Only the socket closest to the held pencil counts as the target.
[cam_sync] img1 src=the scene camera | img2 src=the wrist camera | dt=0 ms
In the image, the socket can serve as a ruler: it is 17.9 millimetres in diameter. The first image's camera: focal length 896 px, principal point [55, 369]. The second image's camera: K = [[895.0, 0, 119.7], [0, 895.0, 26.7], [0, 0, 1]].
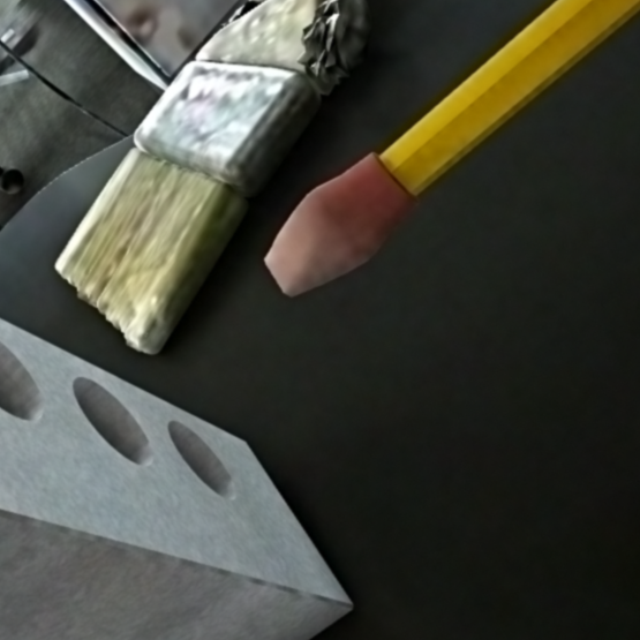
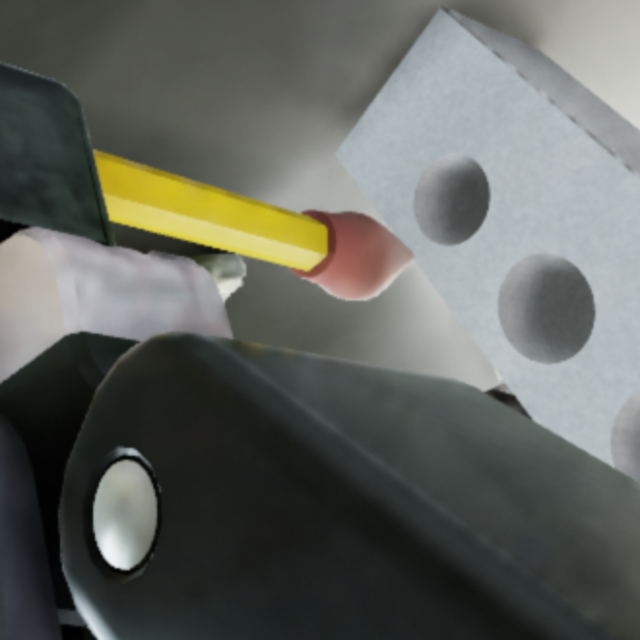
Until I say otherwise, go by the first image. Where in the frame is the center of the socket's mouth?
[113, 420]

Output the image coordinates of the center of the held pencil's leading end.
[276, 279]

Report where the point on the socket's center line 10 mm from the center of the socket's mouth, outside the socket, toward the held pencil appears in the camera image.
[159, 379]

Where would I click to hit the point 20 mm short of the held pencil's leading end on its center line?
[387, 184]

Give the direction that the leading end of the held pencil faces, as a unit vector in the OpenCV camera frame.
[-0.64, 0.60, 0.47]

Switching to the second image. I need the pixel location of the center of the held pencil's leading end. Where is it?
[397, 268]

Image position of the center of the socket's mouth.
[544, 307]

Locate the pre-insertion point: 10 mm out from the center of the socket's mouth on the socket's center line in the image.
[505, 297]

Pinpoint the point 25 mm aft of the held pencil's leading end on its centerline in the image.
[291, 238]

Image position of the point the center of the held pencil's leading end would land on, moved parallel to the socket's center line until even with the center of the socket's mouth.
[533, 302]

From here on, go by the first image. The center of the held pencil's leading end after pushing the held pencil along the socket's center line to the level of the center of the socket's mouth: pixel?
[118, 419]

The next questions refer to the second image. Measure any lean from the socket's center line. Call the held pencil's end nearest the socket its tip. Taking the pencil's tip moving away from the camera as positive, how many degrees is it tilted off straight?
9°

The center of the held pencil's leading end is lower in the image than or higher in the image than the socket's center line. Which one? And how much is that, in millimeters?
0.3 mm higher

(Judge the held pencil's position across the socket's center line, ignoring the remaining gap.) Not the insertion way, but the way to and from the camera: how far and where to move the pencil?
2.1 mm closer to the camera
